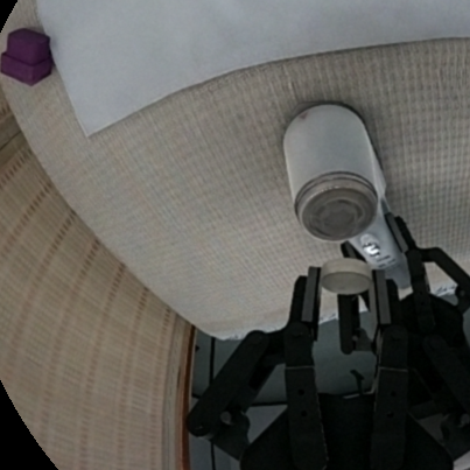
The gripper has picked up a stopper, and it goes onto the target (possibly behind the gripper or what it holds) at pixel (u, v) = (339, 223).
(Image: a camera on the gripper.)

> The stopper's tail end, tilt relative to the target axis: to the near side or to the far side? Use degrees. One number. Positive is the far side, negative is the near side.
5
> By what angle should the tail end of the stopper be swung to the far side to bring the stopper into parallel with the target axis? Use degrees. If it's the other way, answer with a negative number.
-5
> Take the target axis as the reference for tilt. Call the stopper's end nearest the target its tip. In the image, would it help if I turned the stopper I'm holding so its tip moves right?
No
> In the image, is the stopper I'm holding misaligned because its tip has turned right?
Yes
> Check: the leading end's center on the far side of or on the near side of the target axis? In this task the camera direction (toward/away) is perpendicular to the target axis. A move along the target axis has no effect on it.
Far side
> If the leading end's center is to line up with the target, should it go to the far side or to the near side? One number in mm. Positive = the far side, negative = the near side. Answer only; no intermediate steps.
-11.3
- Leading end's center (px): [346, 271]
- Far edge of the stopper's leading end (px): [348, 282]
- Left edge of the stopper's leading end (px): [320, 272]
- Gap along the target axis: 28.5 mm
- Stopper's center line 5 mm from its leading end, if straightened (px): [347, 278]
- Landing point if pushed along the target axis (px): [339, 235]
